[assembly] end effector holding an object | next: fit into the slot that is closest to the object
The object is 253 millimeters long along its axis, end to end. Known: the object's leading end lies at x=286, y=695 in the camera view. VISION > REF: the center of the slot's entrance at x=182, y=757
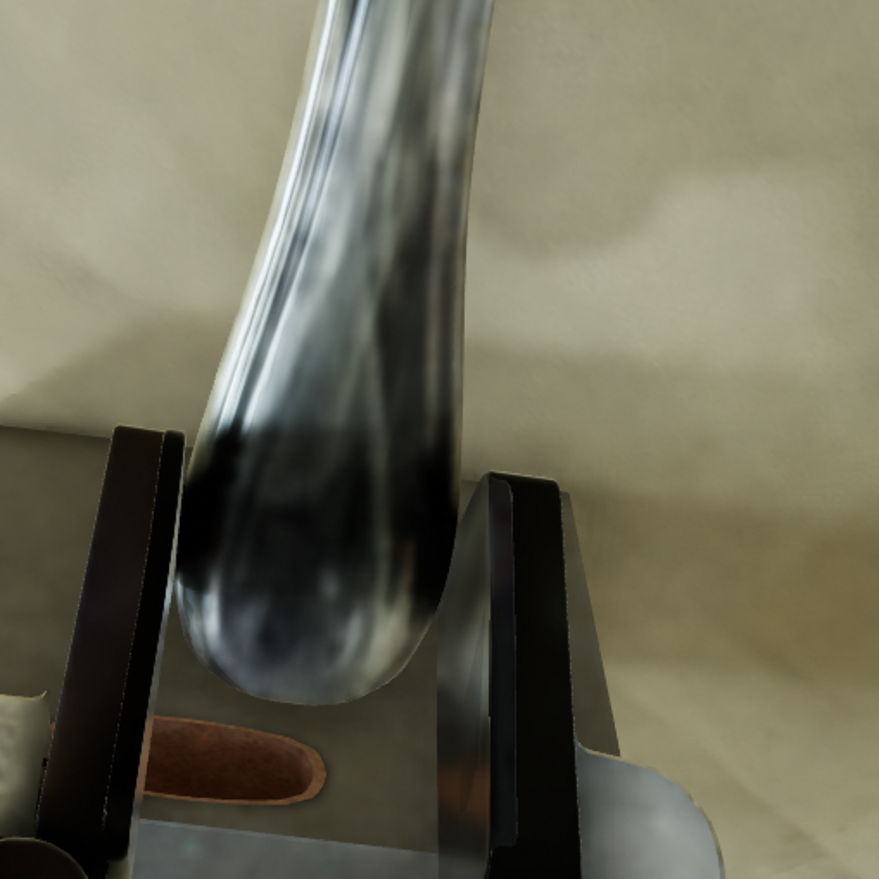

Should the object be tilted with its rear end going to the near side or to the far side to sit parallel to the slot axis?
near side
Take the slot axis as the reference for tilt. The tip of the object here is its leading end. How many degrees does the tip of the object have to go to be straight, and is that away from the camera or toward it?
7°, away from the camera
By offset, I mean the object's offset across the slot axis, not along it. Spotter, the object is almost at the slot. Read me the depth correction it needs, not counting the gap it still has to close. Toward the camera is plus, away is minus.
-1.7 mm
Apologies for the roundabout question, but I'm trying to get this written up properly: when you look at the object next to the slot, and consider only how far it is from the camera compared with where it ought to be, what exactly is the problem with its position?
It's too close to the camera
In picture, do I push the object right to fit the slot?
No
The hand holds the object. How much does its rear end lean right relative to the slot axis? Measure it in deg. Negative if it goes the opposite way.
1
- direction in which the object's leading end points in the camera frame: [-0.12, 0.84, 0.53]
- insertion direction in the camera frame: [-0.09, 0.77, 0.63]
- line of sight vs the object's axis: 45°
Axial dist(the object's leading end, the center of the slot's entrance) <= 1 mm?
no
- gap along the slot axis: 16.6 mm
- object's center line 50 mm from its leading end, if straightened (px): x=347, y=329
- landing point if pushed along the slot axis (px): x=272, y=780
